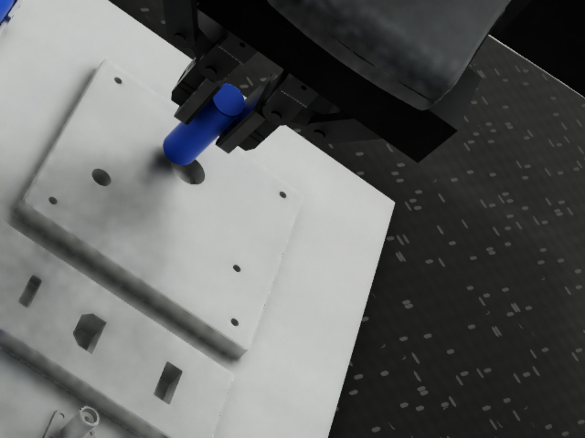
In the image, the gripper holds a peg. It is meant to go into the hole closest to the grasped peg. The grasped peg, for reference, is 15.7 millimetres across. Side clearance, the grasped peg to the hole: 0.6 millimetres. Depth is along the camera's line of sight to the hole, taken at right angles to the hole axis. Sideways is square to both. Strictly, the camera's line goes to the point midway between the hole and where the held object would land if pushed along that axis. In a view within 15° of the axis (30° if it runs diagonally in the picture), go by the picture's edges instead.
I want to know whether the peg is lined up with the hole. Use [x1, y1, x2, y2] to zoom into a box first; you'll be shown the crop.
[100, 20, 290, 210]
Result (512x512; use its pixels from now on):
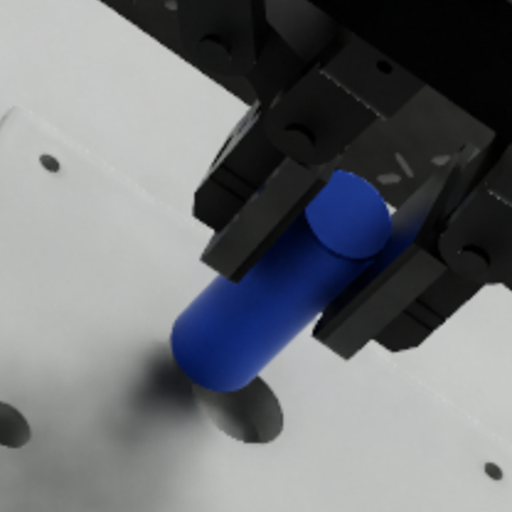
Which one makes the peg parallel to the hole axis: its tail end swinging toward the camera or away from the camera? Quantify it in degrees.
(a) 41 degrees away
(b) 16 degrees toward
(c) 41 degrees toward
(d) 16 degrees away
d
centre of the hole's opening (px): [238, 400]
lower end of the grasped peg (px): [213, 349]
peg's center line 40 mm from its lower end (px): [322, 240]
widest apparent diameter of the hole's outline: 106 px
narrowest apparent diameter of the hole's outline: 64 px
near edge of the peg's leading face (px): [187, 378]
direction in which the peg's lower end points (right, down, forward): [-0.47, 0.39, 0.79]
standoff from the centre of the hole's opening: 6 mm
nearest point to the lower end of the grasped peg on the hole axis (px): [255, 380]
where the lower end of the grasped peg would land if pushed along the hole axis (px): [196, 369]
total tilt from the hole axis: 16 degrees
